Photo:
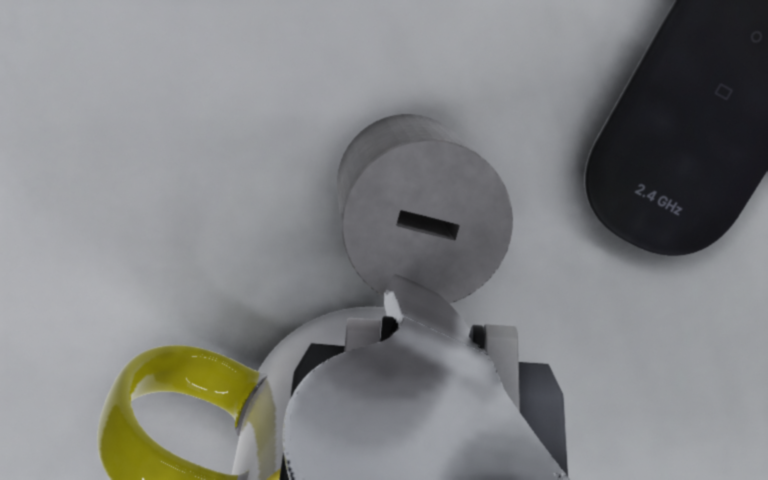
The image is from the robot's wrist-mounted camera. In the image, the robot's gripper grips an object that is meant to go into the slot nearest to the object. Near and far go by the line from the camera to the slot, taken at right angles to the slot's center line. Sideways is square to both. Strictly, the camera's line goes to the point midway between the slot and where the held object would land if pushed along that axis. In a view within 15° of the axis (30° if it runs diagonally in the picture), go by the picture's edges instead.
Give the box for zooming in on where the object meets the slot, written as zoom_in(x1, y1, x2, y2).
zoom_in(310, 190, 590, 470)
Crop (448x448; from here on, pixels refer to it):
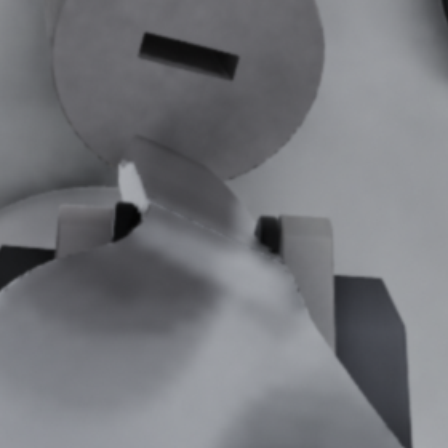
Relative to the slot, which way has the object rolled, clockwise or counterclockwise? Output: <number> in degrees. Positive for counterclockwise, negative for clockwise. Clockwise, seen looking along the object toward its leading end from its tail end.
-10
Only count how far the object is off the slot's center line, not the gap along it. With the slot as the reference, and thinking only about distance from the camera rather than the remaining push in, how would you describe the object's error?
Further from the camera than the target
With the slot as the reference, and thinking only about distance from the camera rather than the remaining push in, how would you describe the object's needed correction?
Closer to the camera
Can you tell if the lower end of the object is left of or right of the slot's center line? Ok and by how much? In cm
0.95 cm left
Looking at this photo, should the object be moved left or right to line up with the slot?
It should be moved right.
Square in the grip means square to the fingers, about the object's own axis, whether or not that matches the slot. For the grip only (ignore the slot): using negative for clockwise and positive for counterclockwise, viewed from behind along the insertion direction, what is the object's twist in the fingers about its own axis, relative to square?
-21°
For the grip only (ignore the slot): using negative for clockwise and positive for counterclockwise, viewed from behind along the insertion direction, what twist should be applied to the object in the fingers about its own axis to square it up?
21°
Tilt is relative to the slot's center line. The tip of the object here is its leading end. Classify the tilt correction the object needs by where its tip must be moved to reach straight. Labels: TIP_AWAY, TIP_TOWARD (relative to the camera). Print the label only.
TIP_TOWARD
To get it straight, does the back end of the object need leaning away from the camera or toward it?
Away from the camera
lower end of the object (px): (166, 158)
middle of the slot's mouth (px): (188, 56)
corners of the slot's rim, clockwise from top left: (144, 31), (240, 55), (232, 81), (137, 58)
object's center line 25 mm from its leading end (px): (170, 170)
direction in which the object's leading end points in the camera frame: [0.01, -0.01, 1.00]
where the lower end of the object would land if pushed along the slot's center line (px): (165, 156)
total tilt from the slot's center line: 14°
